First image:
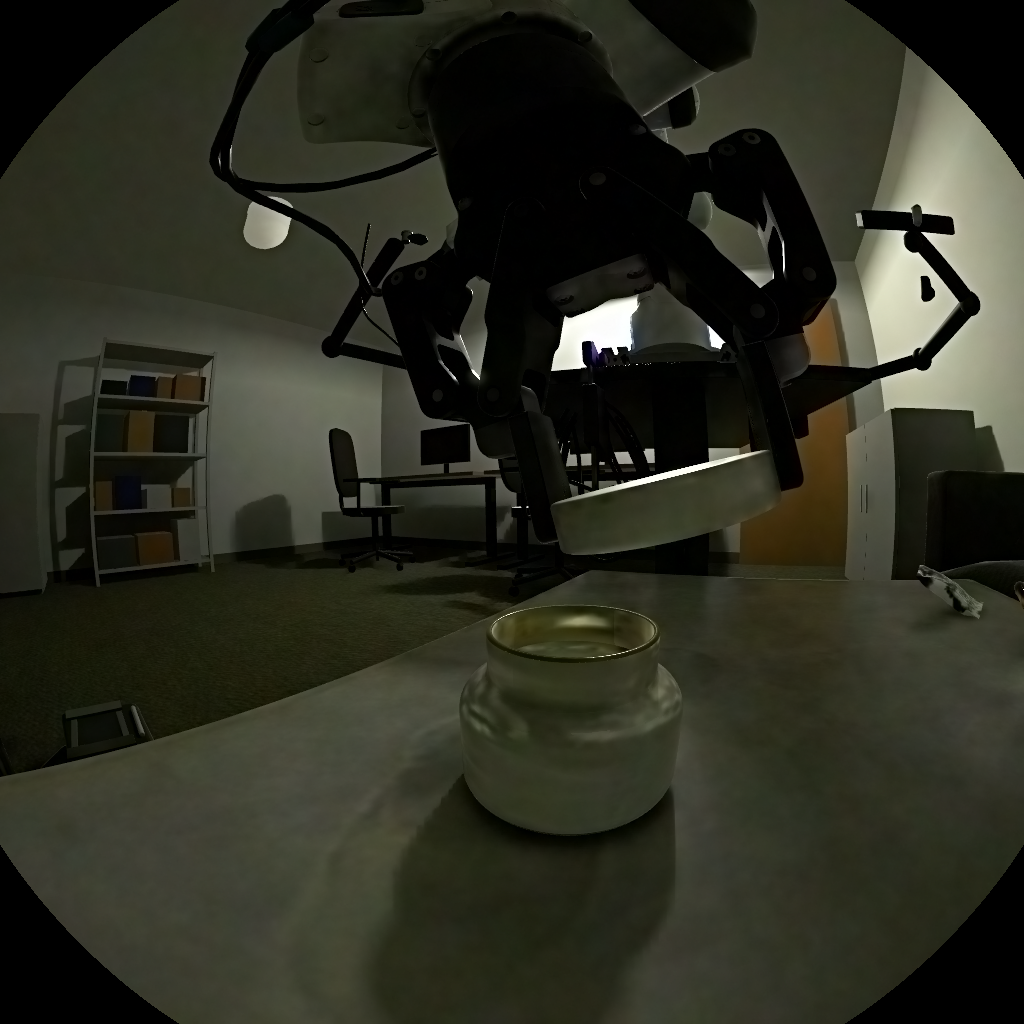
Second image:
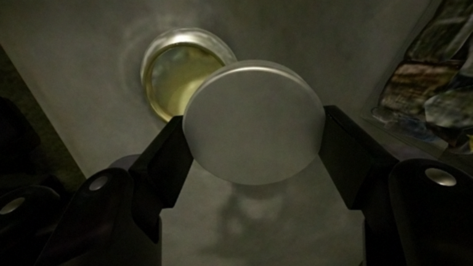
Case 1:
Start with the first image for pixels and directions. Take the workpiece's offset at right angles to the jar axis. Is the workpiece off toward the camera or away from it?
toward
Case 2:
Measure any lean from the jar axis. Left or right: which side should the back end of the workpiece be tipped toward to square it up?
Right
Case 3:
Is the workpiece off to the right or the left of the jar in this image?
The right
